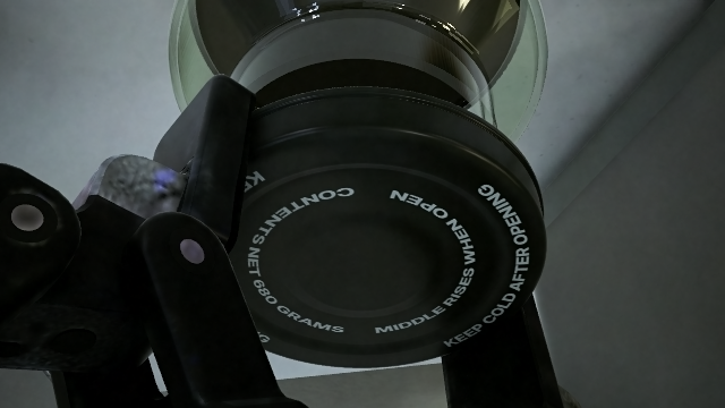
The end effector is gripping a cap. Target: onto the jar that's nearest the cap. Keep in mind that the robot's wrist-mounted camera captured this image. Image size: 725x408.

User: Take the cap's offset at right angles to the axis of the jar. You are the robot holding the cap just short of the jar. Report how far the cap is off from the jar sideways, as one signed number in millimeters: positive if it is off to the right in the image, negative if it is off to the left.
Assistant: +0.8 mm
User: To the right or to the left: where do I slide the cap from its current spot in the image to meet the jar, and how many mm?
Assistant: To the left, 0.8 mm
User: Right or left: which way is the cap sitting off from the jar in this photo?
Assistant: right
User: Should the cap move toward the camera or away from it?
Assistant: away
